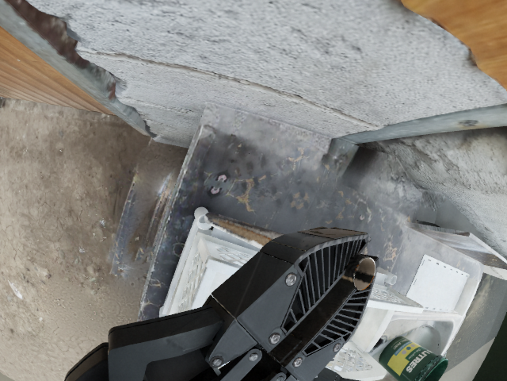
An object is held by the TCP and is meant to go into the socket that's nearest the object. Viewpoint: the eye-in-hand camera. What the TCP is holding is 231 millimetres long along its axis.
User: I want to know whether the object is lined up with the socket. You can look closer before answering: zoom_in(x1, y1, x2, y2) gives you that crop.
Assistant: zoom_in(160, 170, 260, 270)
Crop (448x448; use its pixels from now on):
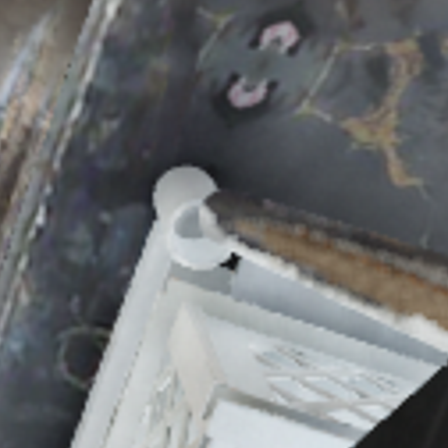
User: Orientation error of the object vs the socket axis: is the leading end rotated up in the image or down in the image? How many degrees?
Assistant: 5° down
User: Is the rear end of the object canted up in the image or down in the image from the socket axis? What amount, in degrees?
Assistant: 5° up
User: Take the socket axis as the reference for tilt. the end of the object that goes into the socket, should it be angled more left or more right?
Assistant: right
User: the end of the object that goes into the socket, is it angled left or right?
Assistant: left
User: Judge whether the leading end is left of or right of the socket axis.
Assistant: right
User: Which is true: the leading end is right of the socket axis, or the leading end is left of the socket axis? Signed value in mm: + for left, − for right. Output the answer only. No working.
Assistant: -6.6
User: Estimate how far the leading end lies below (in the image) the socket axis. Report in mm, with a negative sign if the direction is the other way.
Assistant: -5.5
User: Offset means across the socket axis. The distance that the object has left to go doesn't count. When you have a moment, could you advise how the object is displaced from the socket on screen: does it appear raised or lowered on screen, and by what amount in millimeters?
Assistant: Raised, 5.5 mm
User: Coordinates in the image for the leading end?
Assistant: (226, 216)
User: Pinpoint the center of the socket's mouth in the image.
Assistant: (201, 234)
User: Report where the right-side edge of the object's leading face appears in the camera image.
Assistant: (253, 214)
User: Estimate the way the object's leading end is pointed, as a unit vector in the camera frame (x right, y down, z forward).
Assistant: [-0.44, -0.01, 0.90]
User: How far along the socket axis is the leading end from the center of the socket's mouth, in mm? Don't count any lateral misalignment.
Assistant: Can't tell exactly from nearly end-on: about 0 to 8 mm. A side view would settle it.
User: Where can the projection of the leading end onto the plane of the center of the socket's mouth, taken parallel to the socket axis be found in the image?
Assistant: (224, 214)
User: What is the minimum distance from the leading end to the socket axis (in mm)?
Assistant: 8.6
